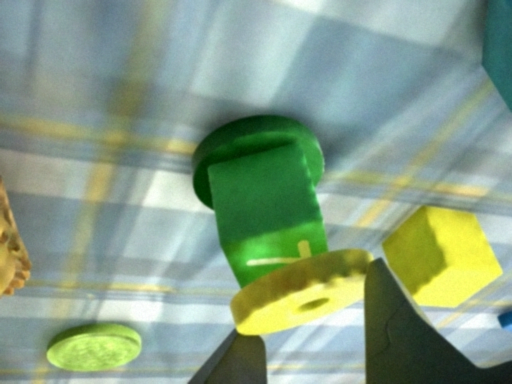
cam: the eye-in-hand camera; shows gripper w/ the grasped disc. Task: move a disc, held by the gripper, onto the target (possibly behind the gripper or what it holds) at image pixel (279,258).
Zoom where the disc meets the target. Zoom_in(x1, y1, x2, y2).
zoom_in(150, 114, 420, 384)
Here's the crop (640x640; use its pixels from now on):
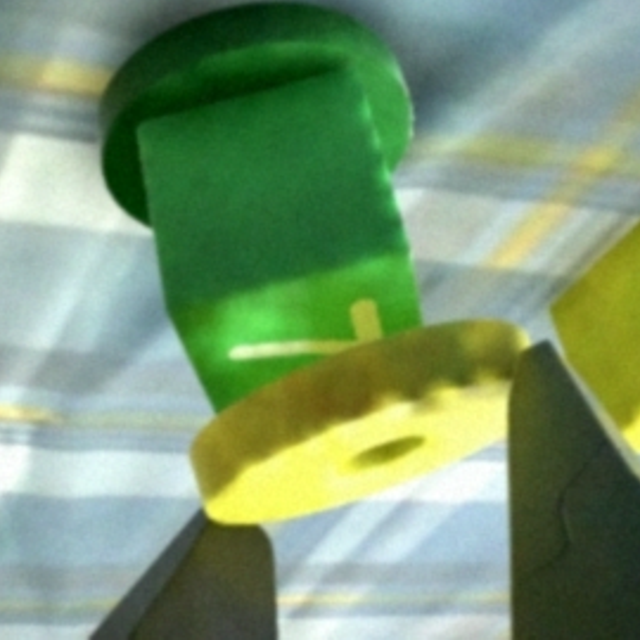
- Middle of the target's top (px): (307, 343)
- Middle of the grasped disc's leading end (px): (357, 397)
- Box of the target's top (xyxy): [162, 250, 433, 423]
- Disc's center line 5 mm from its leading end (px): (371, 434)
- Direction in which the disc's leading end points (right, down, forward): [-0.32, -0.86, 0.41]
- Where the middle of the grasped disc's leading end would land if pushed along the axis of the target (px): (343, 341)
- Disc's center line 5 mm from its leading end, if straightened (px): (366, 433)
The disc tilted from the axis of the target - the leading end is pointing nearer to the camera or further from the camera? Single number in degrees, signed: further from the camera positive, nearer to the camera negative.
-12
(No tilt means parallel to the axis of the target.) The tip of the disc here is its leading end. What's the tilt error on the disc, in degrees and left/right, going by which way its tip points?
7° left
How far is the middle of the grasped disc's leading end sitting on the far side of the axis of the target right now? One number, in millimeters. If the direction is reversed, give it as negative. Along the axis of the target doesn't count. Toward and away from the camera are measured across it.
1.6
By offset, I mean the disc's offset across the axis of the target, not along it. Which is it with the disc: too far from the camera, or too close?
Too far from the camera, 1.6 mm.
